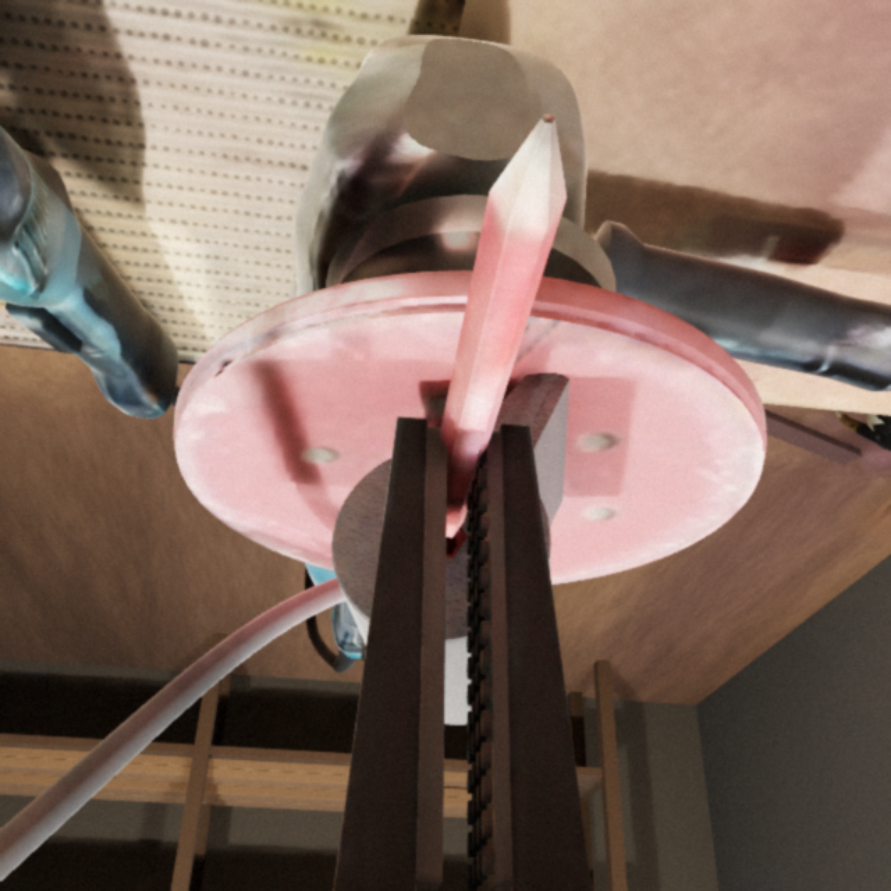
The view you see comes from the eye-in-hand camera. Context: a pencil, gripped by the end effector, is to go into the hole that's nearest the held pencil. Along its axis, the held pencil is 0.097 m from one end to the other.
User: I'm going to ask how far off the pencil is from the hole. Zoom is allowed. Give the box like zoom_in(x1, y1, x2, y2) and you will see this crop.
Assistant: zoom_in(320, 430, 510, 620)
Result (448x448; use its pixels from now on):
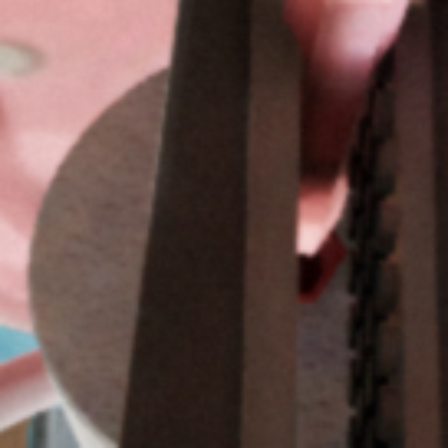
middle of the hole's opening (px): (283, 251)
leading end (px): (290, 212)
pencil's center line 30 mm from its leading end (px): (334, 45)
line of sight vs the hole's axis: 27 degrees
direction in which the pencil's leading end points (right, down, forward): [-0.10, 0.43, 0.90]
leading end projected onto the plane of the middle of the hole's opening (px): (293, 228)
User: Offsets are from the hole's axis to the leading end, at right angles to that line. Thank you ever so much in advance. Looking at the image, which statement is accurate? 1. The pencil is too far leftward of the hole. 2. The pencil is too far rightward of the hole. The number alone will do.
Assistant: 2
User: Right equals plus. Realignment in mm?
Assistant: -1 mm
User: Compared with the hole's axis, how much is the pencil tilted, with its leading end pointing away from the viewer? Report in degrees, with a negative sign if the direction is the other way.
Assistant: +8
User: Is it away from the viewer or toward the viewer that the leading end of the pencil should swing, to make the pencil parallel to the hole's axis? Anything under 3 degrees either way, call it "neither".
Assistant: toward
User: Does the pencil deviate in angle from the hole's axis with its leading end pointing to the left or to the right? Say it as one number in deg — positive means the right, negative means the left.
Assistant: -9
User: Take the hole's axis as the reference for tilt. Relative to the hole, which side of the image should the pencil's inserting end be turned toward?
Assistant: Right
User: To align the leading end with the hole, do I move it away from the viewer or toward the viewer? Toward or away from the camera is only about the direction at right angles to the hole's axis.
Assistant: toward
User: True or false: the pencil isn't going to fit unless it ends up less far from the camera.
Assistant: True
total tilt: 12 degrees
